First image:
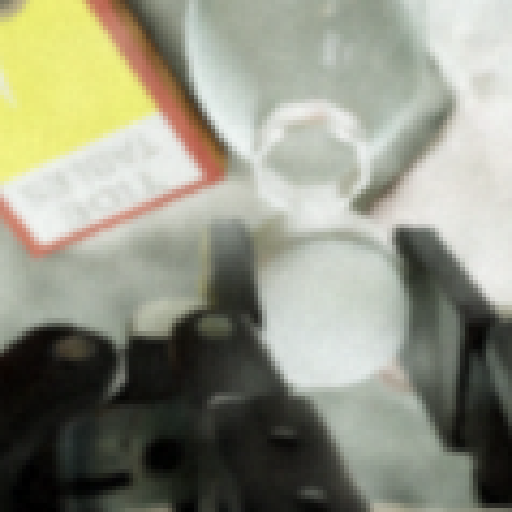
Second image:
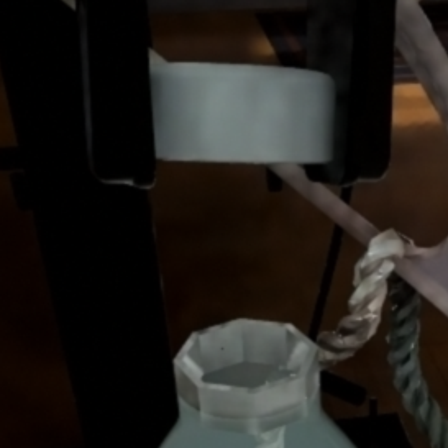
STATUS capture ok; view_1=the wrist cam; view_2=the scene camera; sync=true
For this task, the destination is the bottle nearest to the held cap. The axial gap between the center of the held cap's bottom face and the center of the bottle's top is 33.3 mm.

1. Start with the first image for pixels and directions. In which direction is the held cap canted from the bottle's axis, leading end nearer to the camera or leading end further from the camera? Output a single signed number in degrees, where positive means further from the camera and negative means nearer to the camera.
15.0
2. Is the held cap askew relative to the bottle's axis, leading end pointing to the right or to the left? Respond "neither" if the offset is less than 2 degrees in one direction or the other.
Left
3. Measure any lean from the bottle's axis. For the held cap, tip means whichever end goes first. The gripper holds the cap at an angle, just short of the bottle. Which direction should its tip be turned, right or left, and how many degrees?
Right, 9.3 degrees
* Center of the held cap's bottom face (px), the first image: (314,280)
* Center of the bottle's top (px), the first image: (310,170)
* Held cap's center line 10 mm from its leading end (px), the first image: (325,307)
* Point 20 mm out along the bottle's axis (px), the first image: (312,231)
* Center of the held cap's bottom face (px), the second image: (232,159)
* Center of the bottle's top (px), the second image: (246,353)
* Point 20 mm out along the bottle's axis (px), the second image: (237,243)
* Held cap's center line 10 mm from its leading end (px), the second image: (232,85)
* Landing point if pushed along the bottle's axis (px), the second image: (248,354)
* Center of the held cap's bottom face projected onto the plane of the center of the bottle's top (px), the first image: (311,172)
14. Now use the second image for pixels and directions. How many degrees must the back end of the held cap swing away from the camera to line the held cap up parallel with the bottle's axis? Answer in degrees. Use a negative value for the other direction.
-17.0
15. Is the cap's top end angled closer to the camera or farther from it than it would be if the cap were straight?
It's angled farther from the camera.
